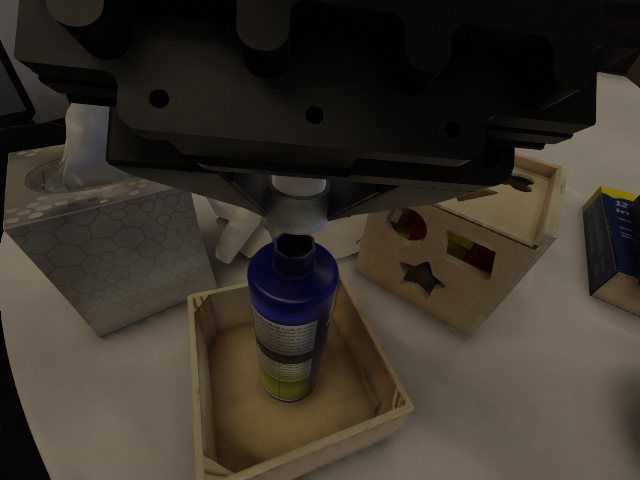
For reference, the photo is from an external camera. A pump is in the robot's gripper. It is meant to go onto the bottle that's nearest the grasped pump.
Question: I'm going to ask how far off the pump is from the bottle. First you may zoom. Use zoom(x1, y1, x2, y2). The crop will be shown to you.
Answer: zoom(230, 160, 370, 300)
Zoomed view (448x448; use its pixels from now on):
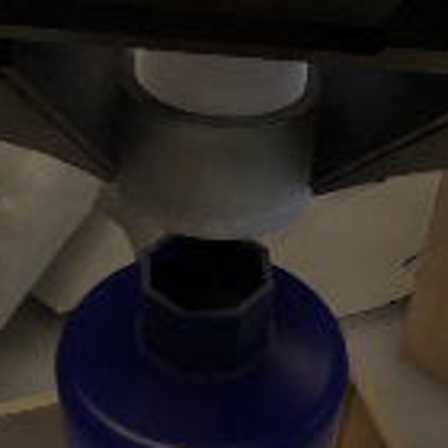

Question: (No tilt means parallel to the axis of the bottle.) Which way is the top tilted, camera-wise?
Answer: Away from the camera.

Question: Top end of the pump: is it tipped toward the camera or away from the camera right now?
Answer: away

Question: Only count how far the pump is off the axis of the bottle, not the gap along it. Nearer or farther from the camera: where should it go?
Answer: farther

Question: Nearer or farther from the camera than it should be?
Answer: nearer
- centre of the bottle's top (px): [206, 268]
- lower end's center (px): [214, 180]
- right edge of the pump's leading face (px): [311, 186]
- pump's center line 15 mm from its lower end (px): [220, 86]
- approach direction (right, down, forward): [-0.09, 0.73, 0.67]
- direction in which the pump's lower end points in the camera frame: [-0.10, 0.78, 0.62]
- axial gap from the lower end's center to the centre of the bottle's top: 20.0 mm
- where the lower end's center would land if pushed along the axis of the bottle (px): [210, 281]
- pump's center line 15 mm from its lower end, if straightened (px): [218, 90]
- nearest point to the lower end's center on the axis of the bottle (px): [210, 168]
